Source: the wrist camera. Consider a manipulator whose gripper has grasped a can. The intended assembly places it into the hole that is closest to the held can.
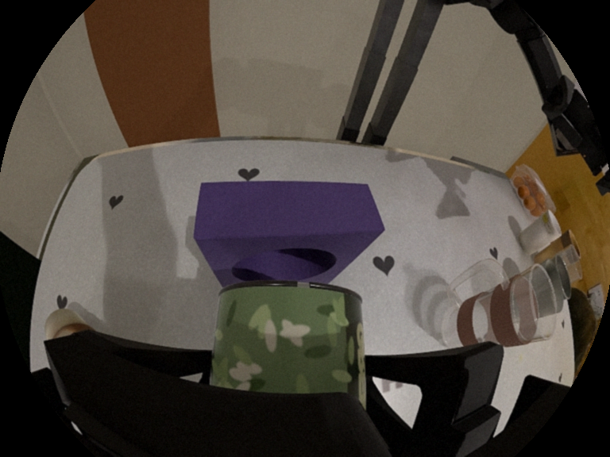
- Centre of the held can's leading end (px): (290, 303)
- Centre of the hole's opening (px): (284, 269)
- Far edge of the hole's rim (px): (286, 282)
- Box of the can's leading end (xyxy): [218, 279, 361, 316]
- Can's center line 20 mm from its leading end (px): (288, 341)
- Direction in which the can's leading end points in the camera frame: [0.01, -0.83, 0.56]
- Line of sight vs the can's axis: 76°
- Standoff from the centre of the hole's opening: 30 mm
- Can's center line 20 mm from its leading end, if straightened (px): (295, 340)
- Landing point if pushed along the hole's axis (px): (283, 251)

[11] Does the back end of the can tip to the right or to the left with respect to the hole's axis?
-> Left

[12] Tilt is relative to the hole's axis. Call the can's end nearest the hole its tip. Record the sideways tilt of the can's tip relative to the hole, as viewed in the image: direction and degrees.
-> Right, 9°

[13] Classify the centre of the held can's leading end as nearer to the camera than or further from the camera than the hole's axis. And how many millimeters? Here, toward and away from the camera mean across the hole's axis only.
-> Can't tell exactly from this view: somewhere between 40 mm nearer and 30 mm nearer. A closer look or another angle would help.

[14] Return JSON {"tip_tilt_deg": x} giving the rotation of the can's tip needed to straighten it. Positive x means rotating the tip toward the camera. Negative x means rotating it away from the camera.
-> {"tip_tilt_deg": 5}

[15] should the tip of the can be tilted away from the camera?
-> no
